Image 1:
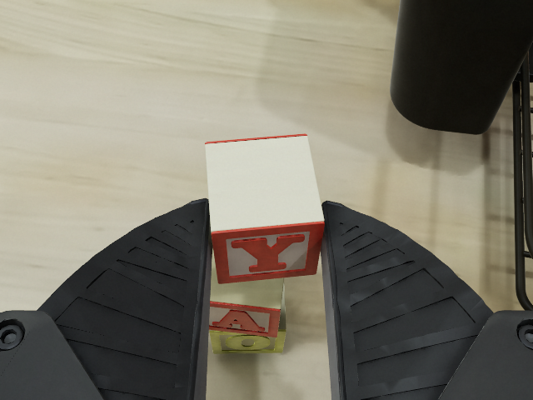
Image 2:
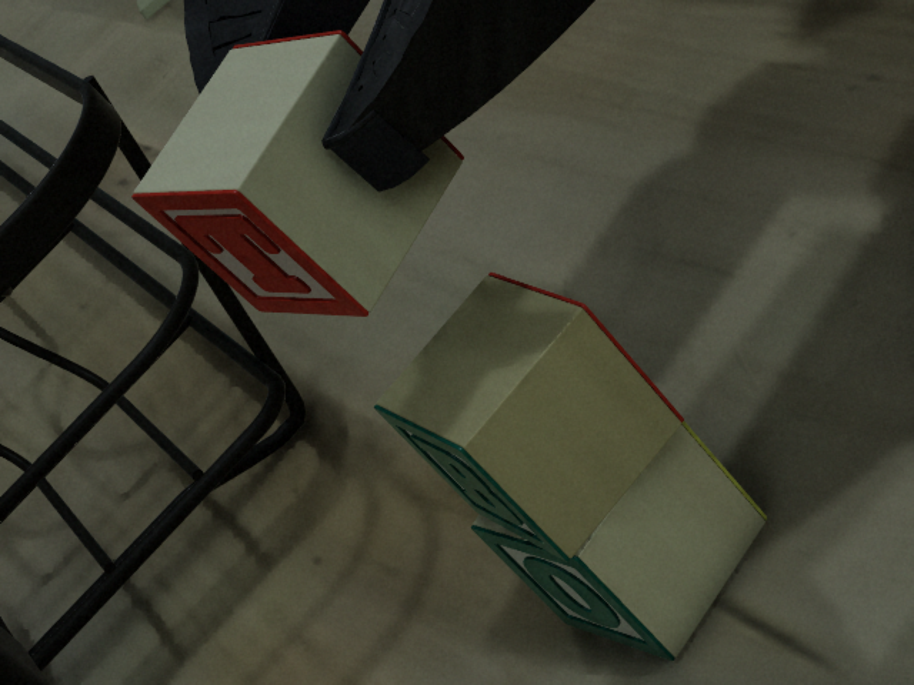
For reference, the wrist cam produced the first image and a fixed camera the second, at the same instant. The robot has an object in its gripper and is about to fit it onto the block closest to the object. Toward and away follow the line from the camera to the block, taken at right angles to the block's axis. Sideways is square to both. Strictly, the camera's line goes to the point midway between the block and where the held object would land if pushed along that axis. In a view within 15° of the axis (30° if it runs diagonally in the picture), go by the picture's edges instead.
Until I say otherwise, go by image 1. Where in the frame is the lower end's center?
(261, 235)
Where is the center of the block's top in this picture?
(243, 265)
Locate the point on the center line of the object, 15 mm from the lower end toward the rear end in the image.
(262, 209)
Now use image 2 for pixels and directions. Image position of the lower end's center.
(360, 236)
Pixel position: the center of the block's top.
(475, 356)
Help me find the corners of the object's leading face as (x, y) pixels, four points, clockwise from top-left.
(353, 164), (466, 158), (368, 317), (259, 312)
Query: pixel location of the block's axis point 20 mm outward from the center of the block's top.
(398, 273)
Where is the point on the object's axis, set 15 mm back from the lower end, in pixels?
(296, 175)
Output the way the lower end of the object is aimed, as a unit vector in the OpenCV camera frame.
[0.61, 0.59, 0.53]
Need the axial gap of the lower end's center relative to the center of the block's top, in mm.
26 mm
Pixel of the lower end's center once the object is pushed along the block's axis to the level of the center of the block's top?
(459, 343)
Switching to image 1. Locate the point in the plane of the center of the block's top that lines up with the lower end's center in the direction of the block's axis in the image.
(260, 269)
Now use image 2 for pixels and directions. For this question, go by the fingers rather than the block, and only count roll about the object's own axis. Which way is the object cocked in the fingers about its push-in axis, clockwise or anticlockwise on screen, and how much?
anticlockwise, 6°
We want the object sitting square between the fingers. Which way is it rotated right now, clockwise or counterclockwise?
Right now it's rotated counterclockwise, by 6°.
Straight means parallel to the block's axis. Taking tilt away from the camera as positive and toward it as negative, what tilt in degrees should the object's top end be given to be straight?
+2°
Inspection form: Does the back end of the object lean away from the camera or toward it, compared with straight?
The back end leans 2° toward the camera.
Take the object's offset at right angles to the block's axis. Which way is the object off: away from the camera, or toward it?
away
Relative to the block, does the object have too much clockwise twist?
No.
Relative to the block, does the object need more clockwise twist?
Yes.
